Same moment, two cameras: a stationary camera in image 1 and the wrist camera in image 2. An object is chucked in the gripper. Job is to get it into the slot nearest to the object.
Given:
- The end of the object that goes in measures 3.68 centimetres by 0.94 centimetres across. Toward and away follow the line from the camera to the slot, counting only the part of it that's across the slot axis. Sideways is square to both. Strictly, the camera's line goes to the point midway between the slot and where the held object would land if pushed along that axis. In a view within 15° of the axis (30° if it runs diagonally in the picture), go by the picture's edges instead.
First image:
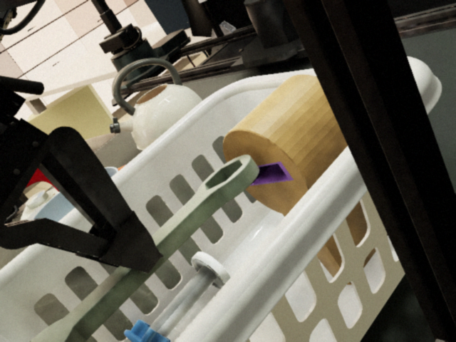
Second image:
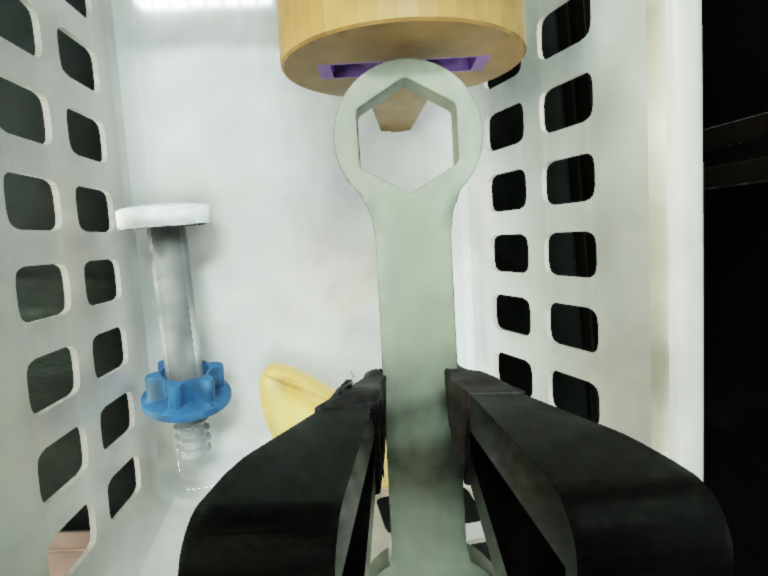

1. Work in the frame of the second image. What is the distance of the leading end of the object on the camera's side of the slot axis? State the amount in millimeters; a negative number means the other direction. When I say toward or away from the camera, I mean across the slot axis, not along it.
+12.6
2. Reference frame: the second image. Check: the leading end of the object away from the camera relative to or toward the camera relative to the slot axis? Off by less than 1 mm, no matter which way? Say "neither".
toward
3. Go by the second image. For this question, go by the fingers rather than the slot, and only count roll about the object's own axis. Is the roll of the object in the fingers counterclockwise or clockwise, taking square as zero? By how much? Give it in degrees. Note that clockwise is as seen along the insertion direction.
0°
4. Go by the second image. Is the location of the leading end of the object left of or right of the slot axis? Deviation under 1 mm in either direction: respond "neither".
neither
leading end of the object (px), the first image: (248, 160)
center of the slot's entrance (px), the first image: (264, 174)
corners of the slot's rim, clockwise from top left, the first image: (241, 170), (277, 163), (289, 179), (251, 184)
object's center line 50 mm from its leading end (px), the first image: (189, 217)
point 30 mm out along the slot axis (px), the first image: (231, 207)
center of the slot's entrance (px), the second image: (402, 67)
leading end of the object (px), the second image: (403, 63)
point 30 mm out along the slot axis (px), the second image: (408, 179)
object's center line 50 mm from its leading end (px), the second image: (412, 263)
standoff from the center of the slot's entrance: 2.8 mm
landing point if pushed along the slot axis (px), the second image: (403, 52)
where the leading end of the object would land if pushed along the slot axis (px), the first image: (251, 158)
